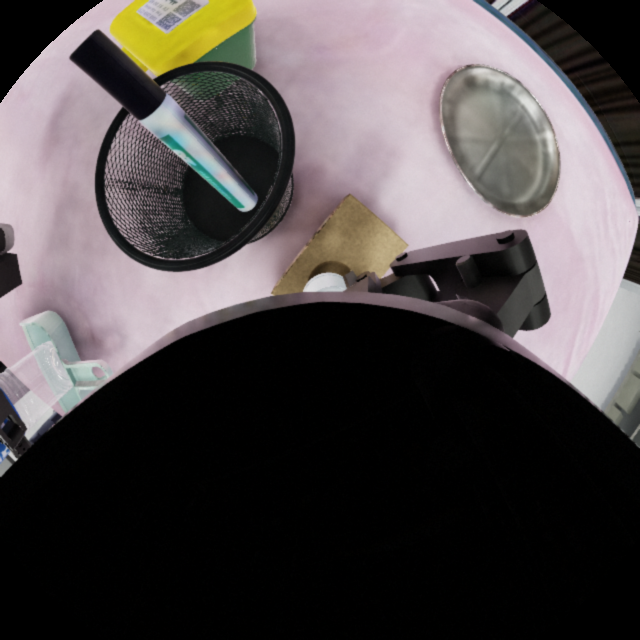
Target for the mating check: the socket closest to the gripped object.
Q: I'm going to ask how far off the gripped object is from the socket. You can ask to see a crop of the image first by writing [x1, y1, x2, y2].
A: [270, 240, 370, 340]
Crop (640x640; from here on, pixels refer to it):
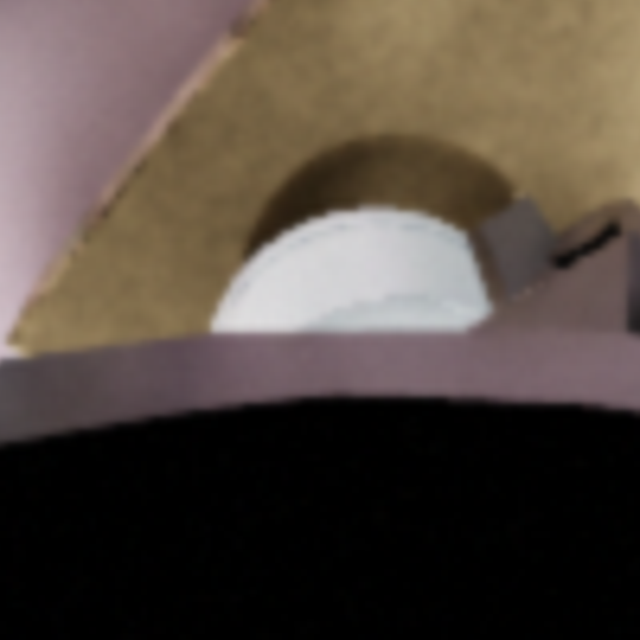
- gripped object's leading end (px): [368, 358]
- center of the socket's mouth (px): [395, 285]
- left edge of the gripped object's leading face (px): [207, 364]
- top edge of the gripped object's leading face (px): [373, 207]
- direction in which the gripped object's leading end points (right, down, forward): [-0.09, -0.51, 0.86]
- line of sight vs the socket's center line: 14°

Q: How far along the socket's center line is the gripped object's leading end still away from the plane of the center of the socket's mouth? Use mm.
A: Unclear from nearly end-on: about 8 to 26 mm. A look from the side would help.
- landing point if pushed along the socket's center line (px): [359, 326]
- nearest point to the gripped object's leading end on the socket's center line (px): [407, 315]

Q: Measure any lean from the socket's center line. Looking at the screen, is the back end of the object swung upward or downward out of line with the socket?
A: downward

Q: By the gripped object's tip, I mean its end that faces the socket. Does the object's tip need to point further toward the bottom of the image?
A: Yes

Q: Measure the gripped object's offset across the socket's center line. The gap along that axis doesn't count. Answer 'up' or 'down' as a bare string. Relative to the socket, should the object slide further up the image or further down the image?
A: up
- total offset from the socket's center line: 5 mm
